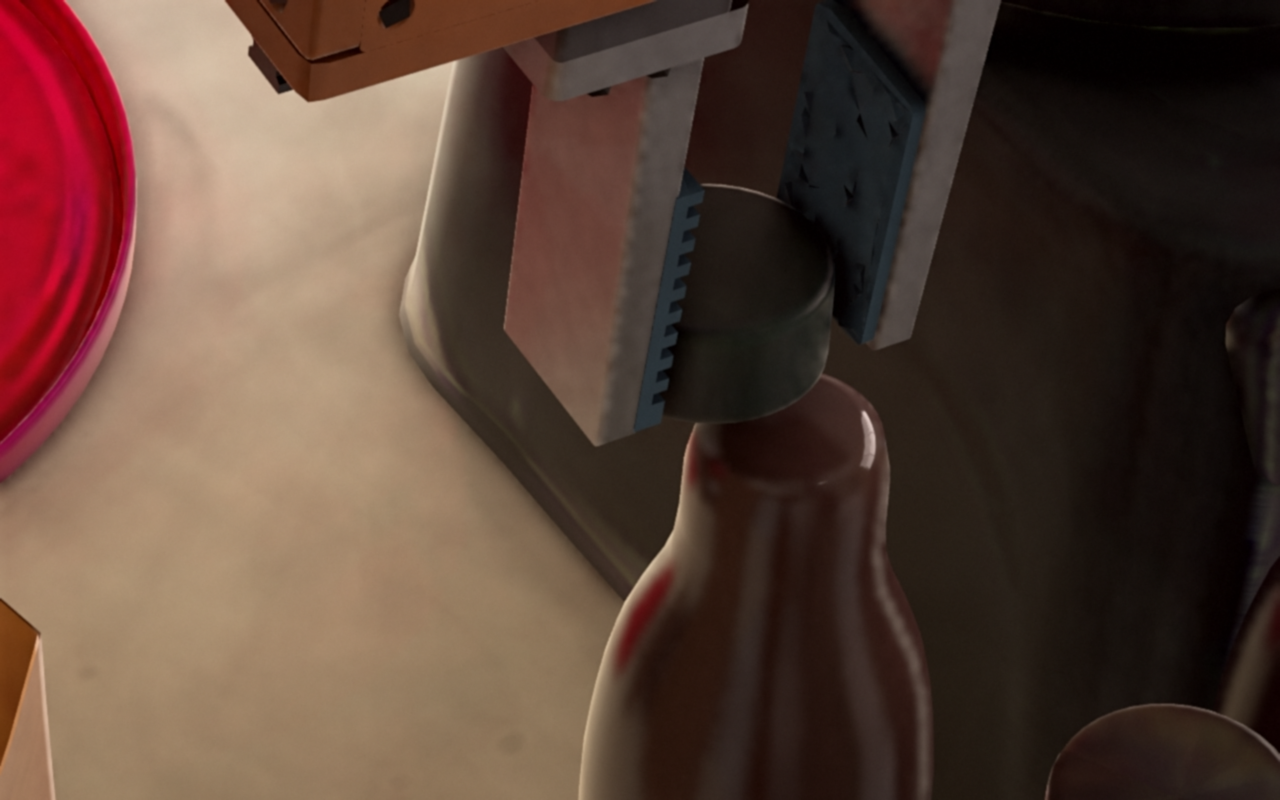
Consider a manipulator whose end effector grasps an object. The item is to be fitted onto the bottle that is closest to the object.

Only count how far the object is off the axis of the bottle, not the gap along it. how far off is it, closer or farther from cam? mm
closer, 1.0 mm

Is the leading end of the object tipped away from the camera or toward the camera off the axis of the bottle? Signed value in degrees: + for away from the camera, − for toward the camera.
-5

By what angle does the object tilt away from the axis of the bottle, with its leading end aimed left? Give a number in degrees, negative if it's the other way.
0
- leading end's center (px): [705, 347]
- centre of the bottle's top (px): [791, 423]
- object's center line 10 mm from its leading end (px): [710, 286]
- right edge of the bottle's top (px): [872, 430]
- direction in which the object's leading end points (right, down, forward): [-0.05, 0.76, 0.65]
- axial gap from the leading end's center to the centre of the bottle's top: 13.5 mm
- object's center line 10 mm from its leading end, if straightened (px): [710, 291]
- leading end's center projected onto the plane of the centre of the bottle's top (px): [699, 420]
